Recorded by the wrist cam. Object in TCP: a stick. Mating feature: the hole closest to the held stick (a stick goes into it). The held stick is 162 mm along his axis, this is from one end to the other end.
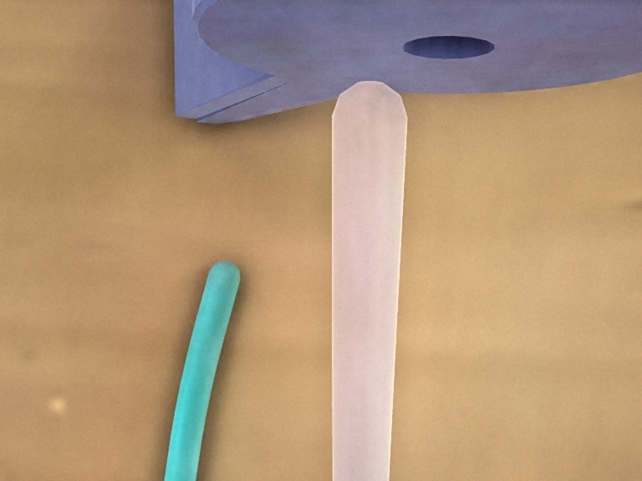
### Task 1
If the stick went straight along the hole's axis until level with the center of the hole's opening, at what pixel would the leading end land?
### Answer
[371, 34]
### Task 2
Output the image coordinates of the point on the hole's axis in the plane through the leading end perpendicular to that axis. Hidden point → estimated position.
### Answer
[446, 94]
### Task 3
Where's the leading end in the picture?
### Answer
[370, 83]
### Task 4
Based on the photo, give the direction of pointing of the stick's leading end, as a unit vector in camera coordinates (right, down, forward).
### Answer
[0.02, -0.87, -0.50]
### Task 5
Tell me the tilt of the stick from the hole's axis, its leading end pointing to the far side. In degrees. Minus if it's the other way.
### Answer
-22
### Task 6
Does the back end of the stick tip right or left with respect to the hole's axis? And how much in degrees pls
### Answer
Left, 1 degree
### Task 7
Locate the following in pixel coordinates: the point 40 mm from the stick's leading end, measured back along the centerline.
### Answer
[364, 406]
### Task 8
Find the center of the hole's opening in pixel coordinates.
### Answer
[448, 48]
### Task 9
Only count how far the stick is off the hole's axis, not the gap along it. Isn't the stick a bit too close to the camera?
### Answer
Yes
